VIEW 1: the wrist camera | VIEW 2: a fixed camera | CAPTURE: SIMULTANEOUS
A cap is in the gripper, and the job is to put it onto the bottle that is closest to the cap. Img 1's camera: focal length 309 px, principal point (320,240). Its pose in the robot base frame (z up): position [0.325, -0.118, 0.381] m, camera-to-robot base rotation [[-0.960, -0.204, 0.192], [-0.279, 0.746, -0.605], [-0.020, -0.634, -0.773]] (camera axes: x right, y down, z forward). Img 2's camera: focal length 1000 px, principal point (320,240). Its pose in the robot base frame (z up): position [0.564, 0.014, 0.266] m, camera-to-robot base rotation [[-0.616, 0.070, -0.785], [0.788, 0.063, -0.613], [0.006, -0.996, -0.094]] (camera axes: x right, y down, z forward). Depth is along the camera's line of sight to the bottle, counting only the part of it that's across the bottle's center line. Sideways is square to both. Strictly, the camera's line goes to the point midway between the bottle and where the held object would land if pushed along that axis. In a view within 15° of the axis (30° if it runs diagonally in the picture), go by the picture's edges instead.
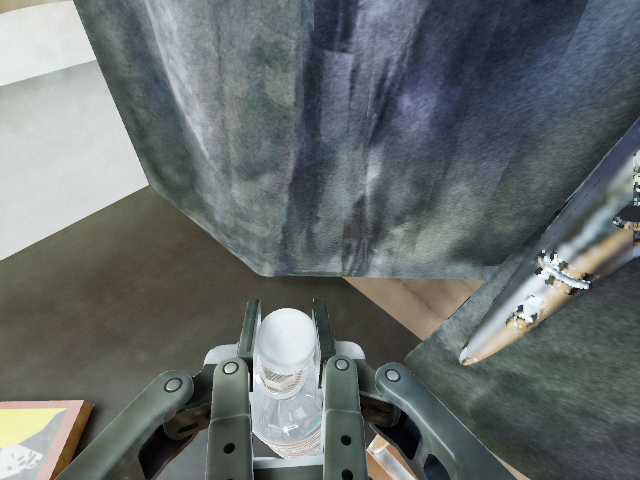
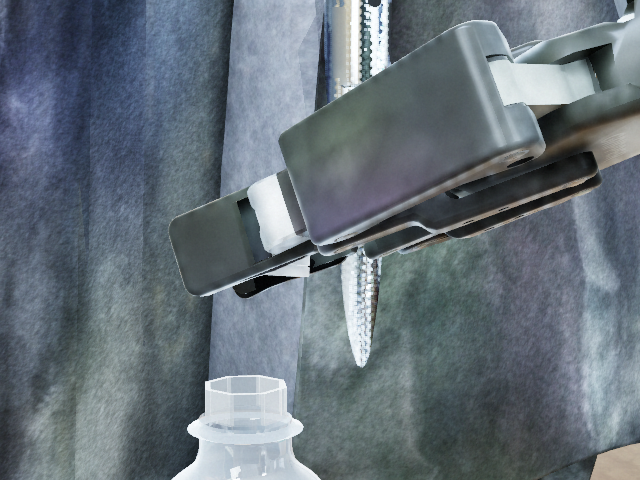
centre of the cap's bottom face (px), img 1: (286,344)
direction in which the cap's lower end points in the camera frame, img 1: [-0.11, 0.63, 0.77]
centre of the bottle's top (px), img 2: (245,384)
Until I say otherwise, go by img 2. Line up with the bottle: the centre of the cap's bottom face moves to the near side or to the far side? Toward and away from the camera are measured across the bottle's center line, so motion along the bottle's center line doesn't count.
near side
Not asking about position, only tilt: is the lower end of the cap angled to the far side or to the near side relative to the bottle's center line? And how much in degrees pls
near side, 7°
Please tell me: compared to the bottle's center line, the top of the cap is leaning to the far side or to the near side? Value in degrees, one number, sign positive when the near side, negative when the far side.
-7
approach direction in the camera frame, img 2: [-0.01, 1.00, 0.09]
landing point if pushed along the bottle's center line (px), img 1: (292,363)
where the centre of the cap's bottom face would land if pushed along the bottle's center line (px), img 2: (256,378)
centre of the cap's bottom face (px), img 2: (257,273)
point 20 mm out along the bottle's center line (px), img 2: (245,311)
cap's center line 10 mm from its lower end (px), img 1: (287,336)
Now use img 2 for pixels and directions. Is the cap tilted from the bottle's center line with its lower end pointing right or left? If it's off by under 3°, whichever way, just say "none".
left
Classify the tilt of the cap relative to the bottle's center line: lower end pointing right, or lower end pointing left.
left
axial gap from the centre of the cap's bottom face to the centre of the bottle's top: 29 mm
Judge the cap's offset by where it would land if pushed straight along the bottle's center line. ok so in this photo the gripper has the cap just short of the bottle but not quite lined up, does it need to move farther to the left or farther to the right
farther to the left
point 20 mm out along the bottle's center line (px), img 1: (274,351)
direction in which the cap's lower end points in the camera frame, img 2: [-0.06, 1.00, -0.03]
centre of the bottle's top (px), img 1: (278,364)
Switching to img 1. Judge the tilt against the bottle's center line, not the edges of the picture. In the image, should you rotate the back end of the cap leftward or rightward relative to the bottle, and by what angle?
Leftward, 7°
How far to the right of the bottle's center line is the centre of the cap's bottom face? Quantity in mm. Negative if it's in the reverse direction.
+7
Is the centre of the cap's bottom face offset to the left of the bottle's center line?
no
